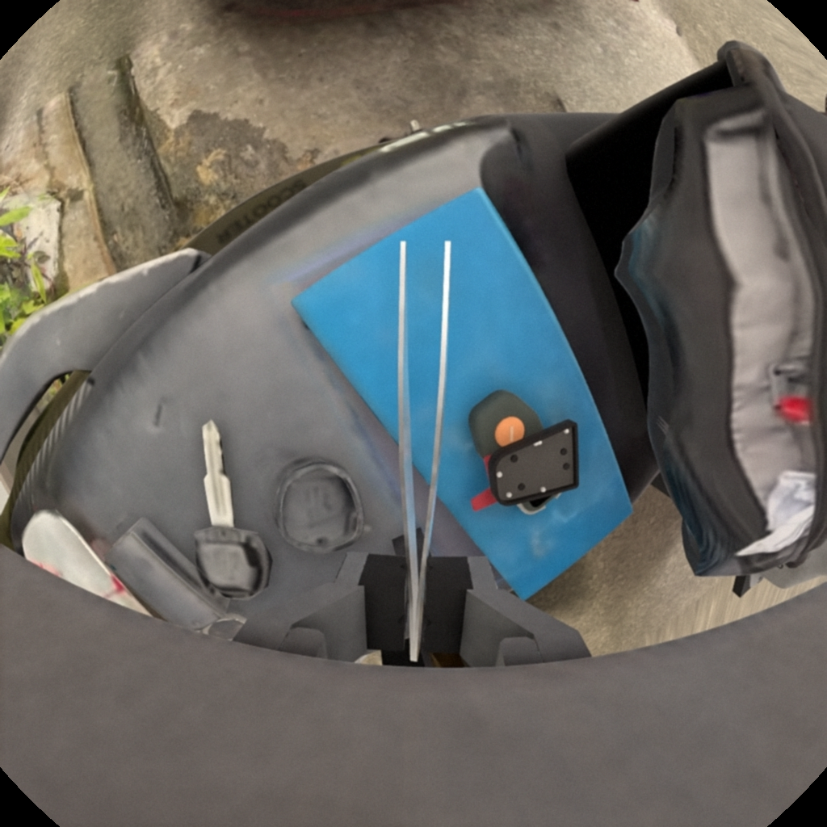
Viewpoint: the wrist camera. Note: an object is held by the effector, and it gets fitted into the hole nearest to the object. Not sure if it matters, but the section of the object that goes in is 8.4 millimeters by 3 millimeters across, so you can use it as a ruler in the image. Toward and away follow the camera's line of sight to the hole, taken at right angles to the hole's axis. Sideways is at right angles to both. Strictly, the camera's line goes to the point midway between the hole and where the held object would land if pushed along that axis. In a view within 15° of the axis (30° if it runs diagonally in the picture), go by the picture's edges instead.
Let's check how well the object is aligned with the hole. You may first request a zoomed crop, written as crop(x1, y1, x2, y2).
crop(270, 560, 470, 760)
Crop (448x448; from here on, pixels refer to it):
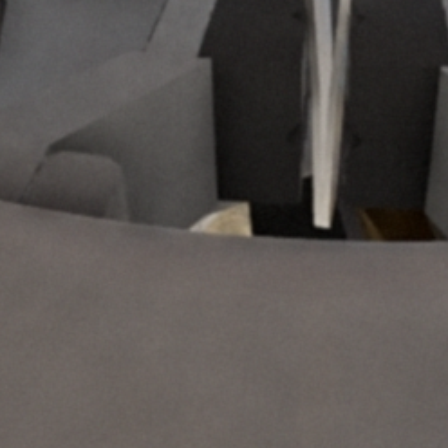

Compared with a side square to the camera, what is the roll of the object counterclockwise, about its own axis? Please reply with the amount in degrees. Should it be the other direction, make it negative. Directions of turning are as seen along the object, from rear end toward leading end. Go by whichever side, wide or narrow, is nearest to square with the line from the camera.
-8

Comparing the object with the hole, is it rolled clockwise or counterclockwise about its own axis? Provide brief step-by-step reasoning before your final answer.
Across its leading end, its midline runs from (319,211) to (332,213)
Matched to the hole, that would run from (319,213) to (332,211)
So it's rolled about 21° clockwise
Answer: clockwise

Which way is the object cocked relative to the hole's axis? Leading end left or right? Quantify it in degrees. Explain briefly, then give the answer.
Leading end at (325,212)
30 mm back along its center line: (330,62)
If it were straight, that would be at (225,79)
The difference has a component of 95.5 px right
At about 8.81 px/mm, that's 95.5 / 8.81 = 10.8 mm
Its rear end leans asin(10.8 / 30) = 21° that way, so its leading end points left
Answer: 21° left

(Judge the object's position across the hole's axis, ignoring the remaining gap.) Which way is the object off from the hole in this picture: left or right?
left

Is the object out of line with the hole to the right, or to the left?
left

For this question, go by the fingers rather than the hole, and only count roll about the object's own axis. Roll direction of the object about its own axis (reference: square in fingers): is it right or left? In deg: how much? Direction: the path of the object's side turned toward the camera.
7° left
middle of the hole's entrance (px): (401,234)
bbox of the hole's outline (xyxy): [362, 187, 443, 283]
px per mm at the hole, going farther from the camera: 5.5
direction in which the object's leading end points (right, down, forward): [-0.01, 0.95, 0.31]
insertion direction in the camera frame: [0.38, 0.87, 0.31]
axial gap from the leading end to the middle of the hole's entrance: 10.1 mm
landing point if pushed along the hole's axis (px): (352,246)
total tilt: 23°
